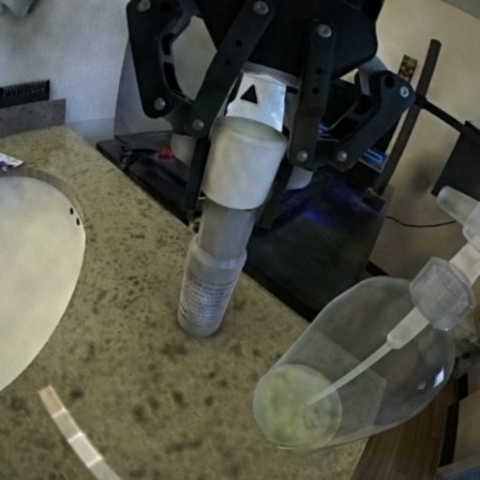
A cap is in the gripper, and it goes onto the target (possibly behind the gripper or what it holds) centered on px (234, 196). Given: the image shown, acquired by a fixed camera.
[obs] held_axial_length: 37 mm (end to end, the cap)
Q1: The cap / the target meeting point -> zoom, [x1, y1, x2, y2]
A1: [170, 110, 330, 270]
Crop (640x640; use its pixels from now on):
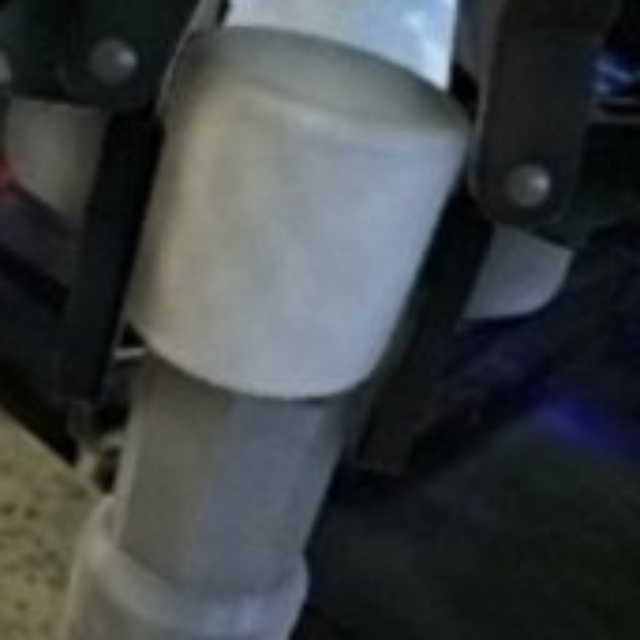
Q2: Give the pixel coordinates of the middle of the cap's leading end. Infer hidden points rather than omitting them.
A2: (250, 323)
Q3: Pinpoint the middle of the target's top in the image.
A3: (259, 346)
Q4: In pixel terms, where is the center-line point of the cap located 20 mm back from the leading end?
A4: (290, 192)
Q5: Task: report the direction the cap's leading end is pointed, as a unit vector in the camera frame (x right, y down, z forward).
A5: [-0.26, 0.69, 0.68]
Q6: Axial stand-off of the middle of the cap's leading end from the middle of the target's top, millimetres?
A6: 2.8 mm
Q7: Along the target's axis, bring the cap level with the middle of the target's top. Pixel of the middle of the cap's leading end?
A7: (244, 341)
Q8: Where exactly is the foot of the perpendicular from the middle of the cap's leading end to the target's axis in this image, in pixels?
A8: (265, 328)
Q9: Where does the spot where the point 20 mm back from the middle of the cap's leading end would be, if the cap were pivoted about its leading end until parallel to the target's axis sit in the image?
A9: (291, 185)
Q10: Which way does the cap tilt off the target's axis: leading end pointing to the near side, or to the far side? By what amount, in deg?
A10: 8° to the far side
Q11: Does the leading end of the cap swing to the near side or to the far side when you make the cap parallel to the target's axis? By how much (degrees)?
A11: 8° to the near side
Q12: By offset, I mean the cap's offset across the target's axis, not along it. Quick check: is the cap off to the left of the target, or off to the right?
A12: It's off to the left.
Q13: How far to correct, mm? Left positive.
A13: -2.1 mm
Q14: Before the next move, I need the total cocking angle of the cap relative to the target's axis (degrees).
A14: 8
